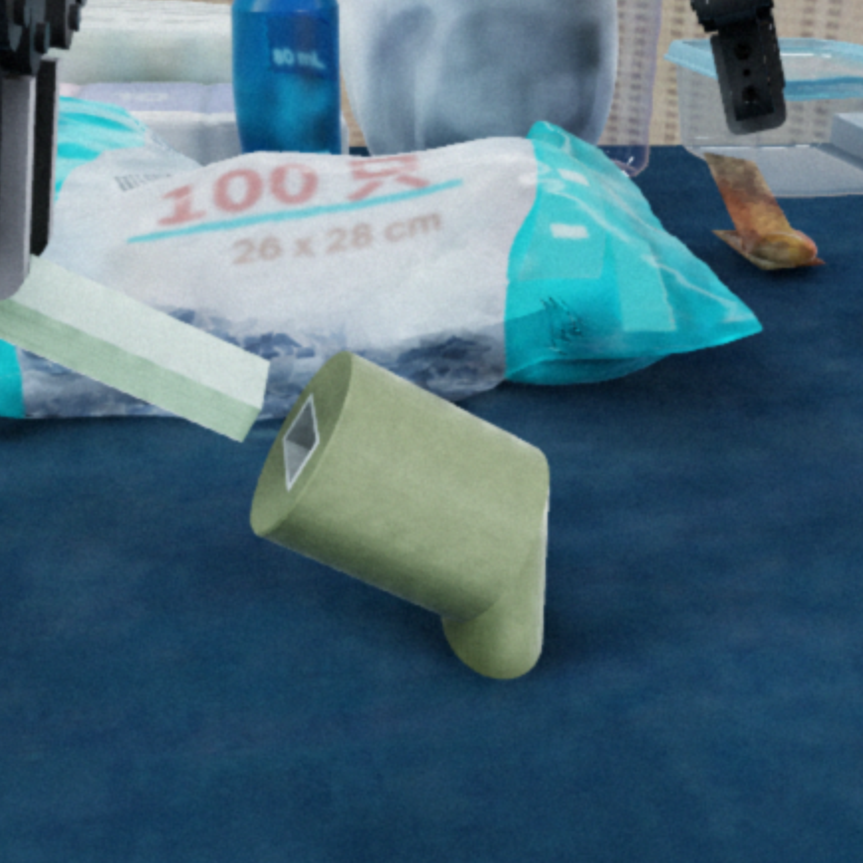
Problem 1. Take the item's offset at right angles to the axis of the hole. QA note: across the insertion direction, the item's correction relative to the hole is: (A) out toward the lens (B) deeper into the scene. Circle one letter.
A

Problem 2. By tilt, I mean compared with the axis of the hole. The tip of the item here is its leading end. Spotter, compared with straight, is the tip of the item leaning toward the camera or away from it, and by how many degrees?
Toward the camera, 3°

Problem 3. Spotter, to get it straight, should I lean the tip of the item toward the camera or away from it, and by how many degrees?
Away from the camera, 3°

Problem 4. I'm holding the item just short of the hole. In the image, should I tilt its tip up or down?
Down

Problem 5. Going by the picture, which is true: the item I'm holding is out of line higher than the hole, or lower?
higher

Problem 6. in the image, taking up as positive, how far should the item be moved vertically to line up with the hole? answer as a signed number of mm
-3 mm
